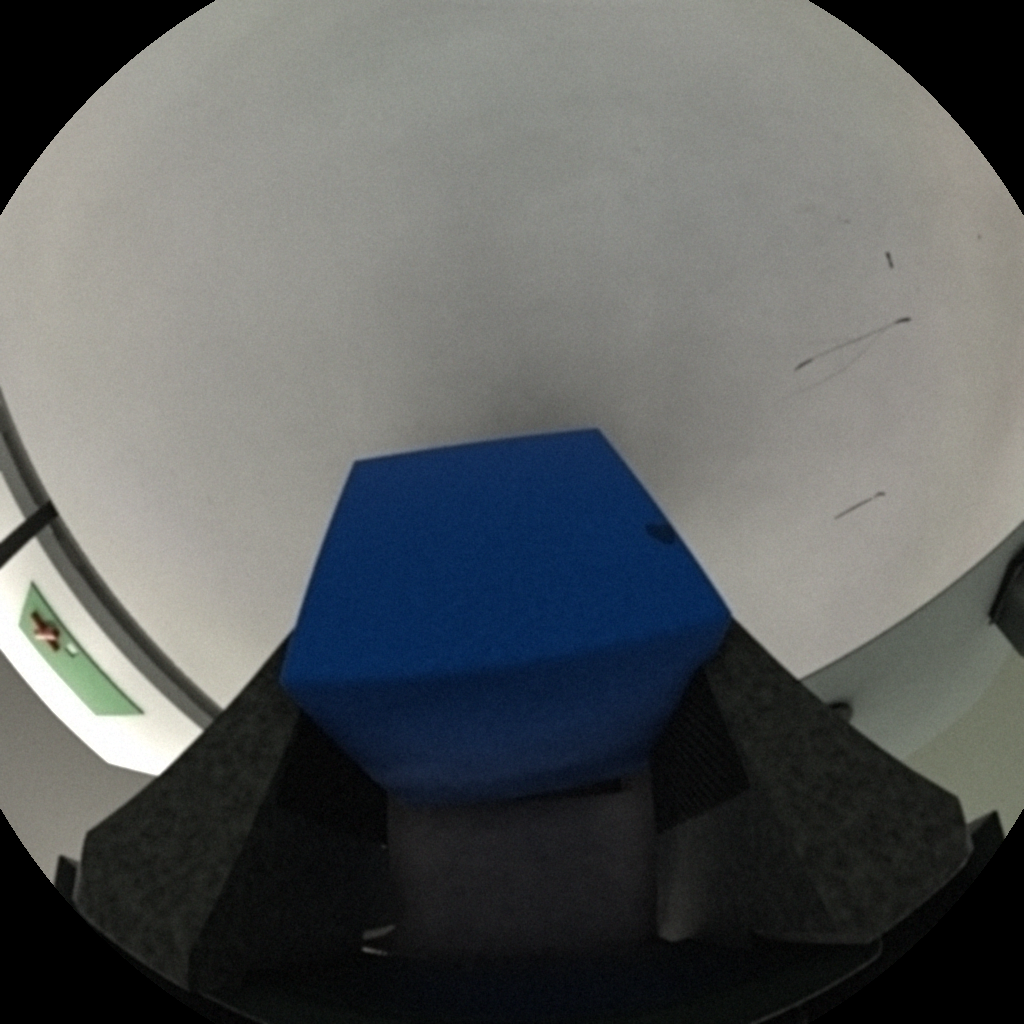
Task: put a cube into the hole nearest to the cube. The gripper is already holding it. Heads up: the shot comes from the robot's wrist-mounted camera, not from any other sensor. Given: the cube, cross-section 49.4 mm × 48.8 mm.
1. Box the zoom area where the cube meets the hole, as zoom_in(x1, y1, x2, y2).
zoom_in(260, 360, 800, 900)
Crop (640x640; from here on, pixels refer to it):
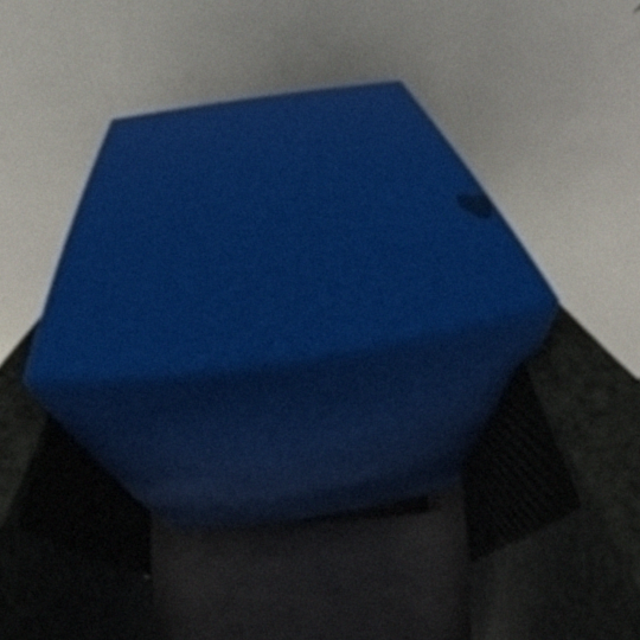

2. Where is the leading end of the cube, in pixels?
(299, 395)

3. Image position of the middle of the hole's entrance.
(313, 417)

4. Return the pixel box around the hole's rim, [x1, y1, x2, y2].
[186, 329, 443, 516]

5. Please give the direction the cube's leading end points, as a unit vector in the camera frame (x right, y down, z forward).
[0.07, 0.81, 0.58]

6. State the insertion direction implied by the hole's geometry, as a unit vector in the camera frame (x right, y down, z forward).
[0.08, 0.87, 0.48]

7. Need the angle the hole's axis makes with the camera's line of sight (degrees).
33.2°

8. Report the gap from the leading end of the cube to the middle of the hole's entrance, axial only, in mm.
16.1 mm

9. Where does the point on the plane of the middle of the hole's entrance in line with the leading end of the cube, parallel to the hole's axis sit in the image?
(305, 437)

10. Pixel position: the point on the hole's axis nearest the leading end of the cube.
(308, 373)

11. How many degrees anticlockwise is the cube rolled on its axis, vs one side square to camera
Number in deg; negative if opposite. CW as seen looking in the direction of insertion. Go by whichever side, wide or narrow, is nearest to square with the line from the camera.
0.4

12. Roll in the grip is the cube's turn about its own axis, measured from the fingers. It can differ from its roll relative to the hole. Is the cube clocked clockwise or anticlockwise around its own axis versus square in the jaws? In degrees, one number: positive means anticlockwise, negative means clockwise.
6.0

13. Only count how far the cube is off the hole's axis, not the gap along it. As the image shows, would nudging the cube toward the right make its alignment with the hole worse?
No

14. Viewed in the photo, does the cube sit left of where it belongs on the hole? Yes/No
Yes

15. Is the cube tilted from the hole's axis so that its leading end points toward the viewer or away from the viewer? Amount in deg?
Away, 6.4°

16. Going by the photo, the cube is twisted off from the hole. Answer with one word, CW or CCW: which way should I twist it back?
CW

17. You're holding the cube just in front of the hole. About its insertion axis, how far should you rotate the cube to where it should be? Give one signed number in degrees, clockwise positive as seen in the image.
+8.4°

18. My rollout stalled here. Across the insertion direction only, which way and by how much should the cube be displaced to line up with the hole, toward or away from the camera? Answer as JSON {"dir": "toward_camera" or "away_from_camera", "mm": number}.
{"dir": "away_from_camera", "mm": 5.1}
